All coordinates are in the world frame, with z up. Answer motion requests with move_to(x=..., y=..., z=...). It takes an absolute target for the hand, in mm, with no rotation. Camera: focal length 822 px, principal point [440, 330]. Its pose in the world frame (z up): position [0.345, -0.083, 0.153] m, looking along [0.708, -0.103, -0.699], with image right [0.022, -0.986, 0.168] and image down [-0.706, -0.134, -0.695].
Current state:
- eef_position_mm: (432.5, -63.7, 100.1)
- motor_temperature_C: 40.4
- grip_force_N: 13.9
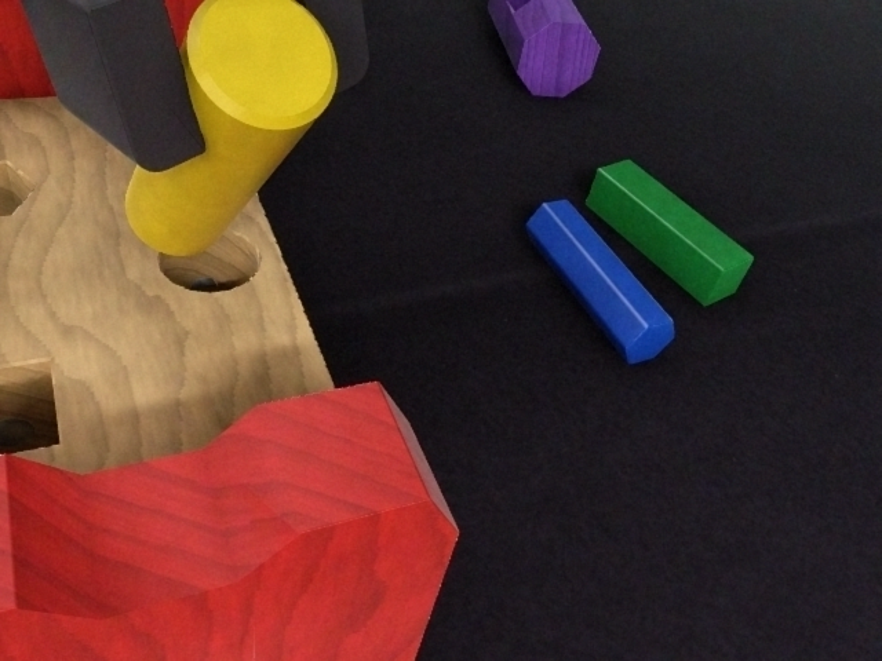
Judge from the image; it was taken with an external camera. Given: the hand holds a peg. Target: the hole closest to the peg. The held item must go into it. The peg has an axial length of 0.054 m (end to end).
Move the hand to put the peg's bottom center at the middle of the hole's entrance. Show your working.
Now at (432.5, -63.7, 100.1)
Move by (1.1, -4.7, -10.2)
x: 432.5 + 1.1 = 433.6
y: -63.7 - 4.7 = -68.4
z: 100.1 - 10.2 = 89.9
Answer: move_to(x=433.6, y=-68.4, z=89.9)
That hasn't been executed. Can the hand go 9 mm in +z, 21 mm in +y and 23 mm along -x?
move_to(x=409.5, y=-42.7, z=109.1)
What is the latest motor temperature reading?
40.4 C
